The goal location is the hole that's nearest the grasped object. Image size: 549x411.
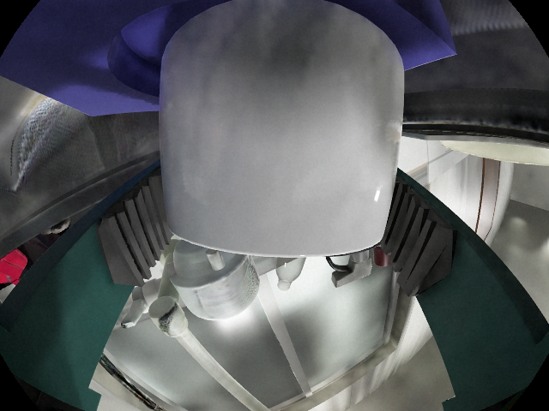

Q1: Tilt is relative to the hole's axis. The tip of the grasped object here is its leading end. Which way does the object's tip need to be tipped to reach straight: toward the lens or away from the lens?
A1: Toward the lens, by 5°.
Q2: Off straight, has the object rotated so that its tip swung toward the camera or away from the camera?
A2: Away from the camera
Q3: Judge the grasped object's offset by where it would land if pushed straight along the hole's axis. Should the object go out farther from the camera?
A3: Yes
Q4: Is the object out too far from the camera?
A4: No
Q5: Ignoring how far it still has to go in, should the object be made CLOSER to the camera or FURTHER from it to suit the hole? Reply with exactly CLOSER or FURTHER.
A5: FURTHER
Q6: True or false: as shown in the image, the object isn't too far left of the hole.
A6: True
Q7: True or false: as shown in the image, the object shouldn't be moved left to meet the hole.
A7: False
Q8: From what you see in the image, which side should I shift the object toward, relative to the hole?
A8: The left
